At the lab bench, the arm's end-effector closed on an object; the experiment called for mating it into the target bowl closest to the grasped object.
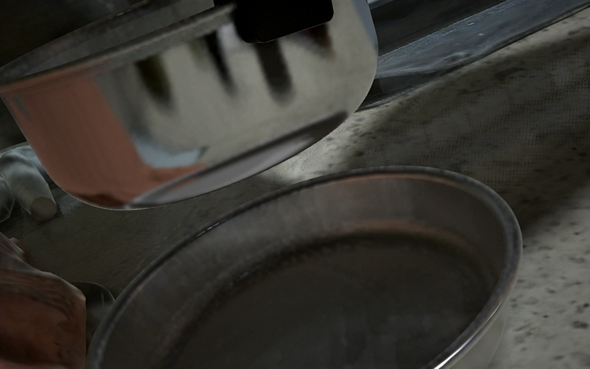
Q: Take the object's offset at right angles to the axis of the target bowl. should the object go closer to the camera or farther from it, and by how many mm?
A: closer to the camera, 21.6 mm
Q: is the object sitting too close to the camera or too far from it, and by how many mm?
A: too far from the camera, 21.6 mm
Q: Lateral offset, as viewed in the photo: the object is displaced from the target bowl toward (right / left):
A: Left
